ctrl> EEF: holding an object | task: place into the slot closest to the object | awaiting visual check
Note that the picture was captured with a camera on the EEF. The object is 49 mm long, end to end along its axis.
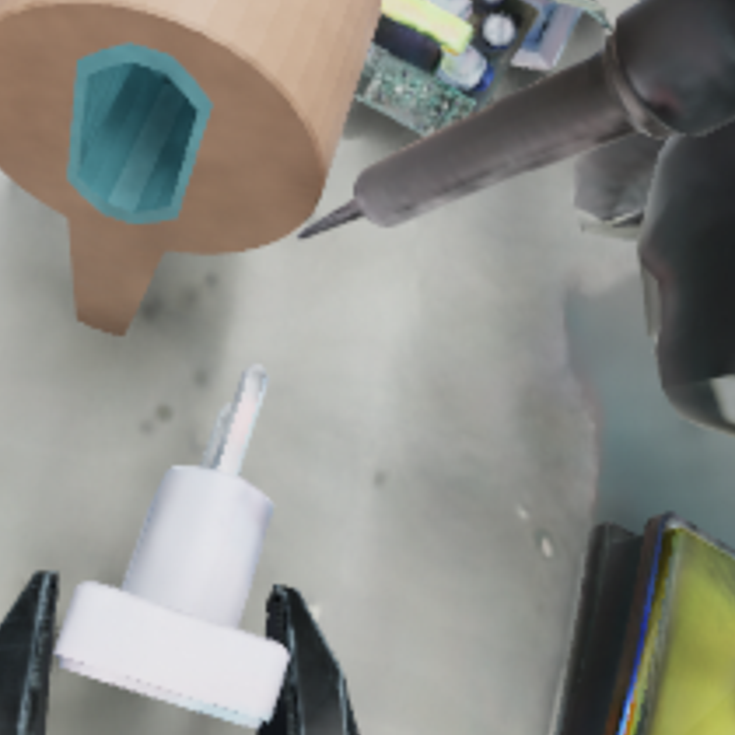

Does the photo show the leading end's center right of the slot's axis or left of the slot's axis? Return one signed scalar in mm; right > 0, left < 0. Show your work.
Leading end at (244, 388), slot at (132, 145)
Gap along the axis ≈ 24.2 mm
Pushed straight in, it lands at (286, 261)
Its miss has a component of 186.7 px right
Scale that way ≈ 6.45 px/mm
Offset = 186.7 / 6.45 = 28.9 mm
Answer: 28.9
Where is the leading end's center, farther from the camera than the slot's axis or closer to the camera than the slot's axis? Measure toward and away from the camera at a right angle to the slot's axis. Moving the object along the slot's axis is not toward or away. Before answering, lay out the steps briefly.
Leading end at (244, 388), slot at (132, 145)
Gap along the axis ≈ 24.2 mm
Pushed straight in, it lands at (286, 261)
Its miss has a component of 54.9 px farther from the camera
Scale that way ≈ 3.53 px/mm
Offset = 54.9 / 3.53 = 15.6 mm
Answer: Farther
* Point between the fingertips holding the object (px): (163, 576)
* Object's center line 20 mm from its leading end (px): (205, 508)
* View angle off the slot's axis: 54°
